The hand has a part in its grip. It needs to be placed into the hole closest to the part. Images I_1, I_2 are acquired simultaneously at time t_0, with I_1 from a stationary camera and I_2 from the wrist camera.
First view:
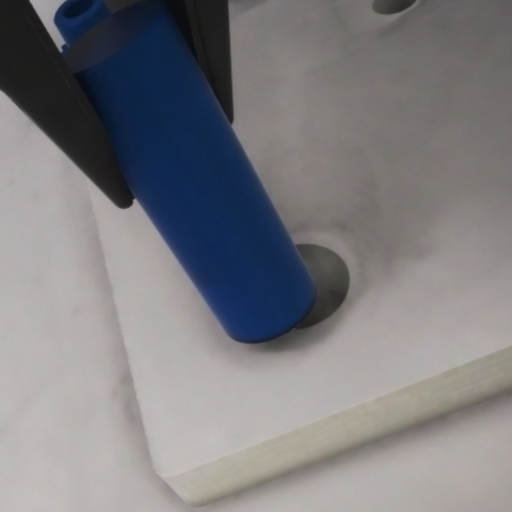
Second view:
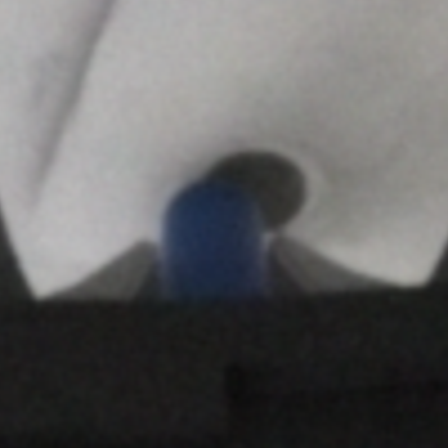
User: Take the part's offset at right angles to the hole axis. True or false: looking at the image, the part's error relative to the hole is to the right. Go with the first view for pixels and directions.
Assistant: False

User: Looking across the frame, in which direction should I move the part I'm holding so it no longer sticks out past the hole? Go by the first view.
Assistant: To the right.

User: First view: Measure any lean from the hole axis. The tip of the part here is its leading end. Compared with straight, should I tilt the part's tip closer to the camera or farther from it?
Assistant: Farther from the camera.

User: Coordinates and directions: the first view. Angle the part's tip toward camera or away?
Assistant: away

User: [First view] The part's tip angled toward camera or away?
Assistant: toward

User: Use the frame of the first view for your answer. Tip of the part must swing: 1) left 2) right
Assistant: 1

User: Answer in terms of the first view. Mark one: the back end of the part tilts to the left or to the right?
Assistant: left

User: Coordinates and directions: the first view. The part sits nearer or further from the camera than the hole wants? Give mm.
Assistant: Nearer, 5 mm.

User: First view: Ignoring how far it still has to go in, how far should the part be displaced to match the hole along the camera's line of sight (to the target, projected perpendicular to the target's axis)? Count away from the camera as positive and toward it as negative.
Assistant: +5 mm
